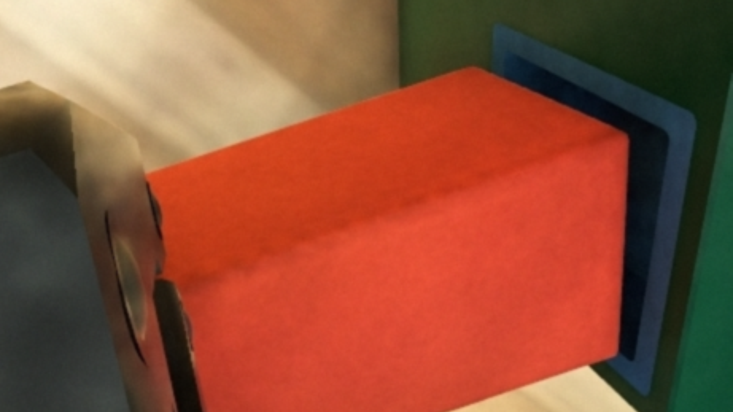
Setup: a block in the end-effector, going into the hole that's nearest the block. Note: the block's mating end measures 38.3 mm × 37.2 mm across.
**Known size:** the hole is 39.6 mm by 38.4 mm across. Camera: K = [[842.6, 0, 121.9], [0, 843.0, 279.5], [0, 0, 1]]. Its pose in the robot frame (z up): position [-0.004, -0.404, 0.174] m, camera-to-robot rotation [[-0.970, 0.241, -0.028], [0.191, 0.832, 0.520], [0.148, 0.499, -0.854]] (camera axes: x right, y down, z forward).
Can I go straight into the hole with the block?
No. Swing the block's tail end 4° toward the top of the picture, pivoting on its leading end. Twist it 2° clockwise, as seen from its tail end. Then slide it straight in.
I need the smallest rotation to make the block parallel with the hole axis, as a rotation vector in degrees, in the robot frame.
[0, 2, -3]
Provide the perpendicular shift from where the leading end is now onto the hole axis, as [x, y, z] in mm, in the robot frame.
[0.0, 0.3, 0.4]
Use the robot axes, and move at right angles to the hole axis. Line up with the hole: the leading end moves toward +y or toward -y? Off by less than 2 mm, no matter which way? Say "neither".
neither
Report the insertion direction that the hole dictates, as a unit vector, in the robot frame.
[-1.00, 0.00, 0.00]
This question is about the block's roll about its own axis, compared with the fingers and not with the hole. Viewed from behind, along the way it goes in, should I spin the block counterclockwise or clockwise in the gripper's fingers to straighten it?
clockwise
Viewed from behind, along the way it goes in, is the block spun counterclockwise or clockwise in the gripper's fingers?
counterclockwise
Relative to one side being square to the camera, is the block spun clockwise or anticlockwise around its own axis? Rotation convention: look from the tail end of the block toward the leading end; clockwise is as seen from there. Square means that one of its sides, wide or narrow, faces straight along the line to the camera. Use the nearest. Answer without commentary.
Clockwise
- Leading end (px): x=545, y=201
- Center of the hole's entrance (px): x=566, y=199
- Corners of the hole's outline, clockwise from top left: x=505, y=49, x=671, y=131, x=633, y=365, x=496, y=244
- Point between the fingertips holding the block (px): x=104, y=299
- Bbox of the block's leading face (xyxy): [474, 62, 635, 357]
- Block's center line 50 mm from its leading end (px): x=249, y=298
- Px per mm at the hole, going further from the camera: 3.5
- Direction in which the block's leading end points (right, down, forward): [0.95, -0.31, 0.03]
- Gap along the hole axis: 3 mm
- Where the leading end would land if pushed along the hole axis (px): x=564, y=196
